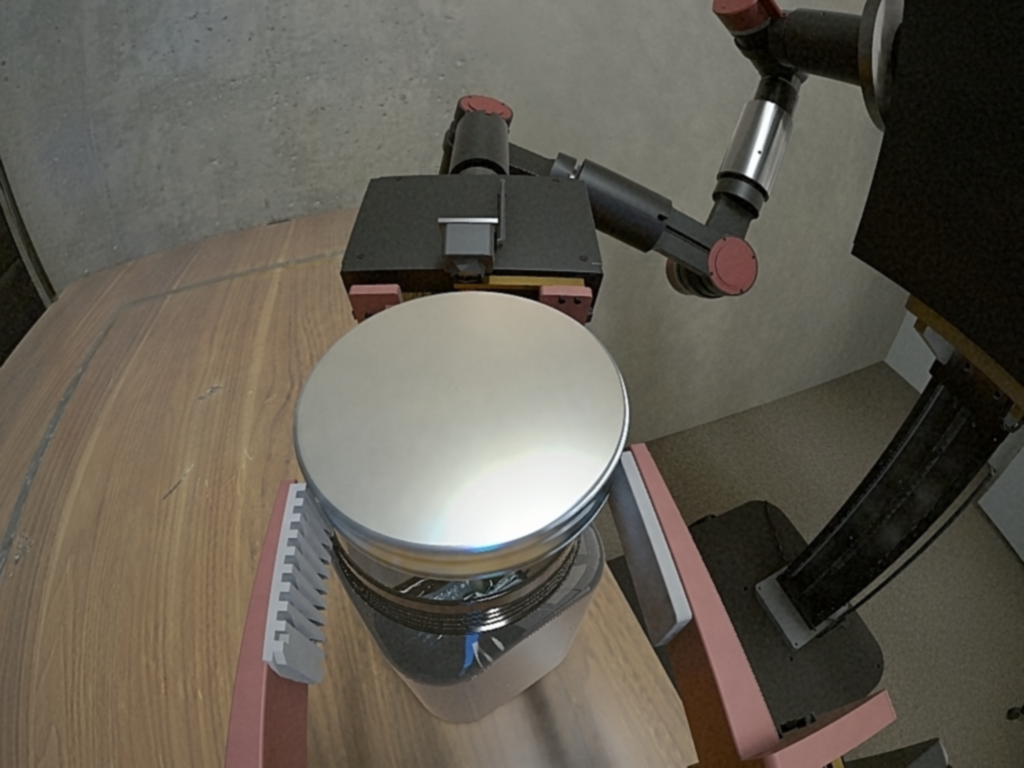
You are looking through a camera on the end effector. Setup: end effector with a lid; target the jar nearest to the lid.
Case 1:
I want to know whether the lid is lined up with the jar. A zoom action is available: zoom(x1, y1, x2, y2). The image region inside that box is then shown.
zoom(90, 230, 590, 730)
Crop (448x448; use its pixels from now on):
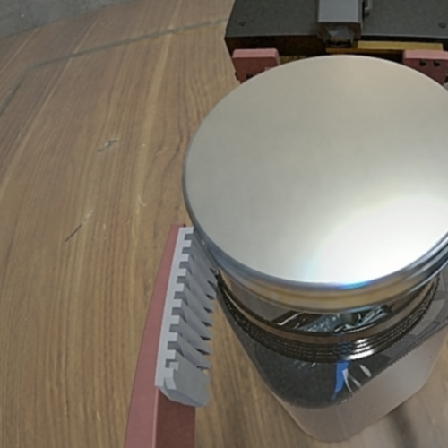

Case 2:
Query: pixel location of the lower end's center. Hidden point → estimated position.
(334, 180)

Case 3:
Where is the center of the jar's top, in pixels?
(324, 226)

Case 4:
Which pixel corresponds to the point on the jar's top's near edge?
(334, 336)

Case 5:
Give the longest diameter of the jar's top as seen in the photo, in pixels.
233

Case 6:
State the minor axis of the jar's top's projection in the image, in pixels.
186

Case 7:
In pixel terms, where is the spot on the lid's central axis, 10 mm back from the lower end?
(330, 158)

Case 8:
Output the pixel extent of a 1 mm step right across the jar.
3.1

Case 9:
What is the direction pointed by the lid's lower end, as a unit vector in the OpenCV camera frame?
[0.00, 0.69, 0.73]

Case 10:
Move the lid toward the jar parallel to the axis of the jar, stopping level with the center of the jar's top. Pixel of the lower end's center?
(336, 219)

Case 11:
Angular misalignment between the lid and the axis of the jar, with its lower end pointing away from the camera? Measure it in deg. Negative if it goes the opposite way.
7

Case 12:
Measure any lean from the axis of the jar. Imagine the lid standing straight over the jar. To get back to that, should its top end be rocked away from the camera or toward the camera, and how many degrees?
Away from the camera, 7 degrees.

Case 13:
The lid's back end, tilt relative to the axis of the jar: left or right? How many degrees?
3° left

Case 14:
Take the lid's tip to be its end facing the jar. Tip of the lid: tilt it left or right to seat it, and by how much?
Left by 3°

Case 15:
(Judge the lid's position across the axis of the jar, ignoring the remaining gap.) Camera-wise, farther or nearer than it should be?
Farther

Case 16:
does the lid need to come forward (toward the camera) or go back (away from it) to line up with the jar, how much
forward, 2.3 mm

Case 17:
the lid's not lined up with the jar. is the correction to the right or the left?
to the left

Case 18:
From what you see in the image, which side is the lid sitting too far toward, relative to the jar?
The right
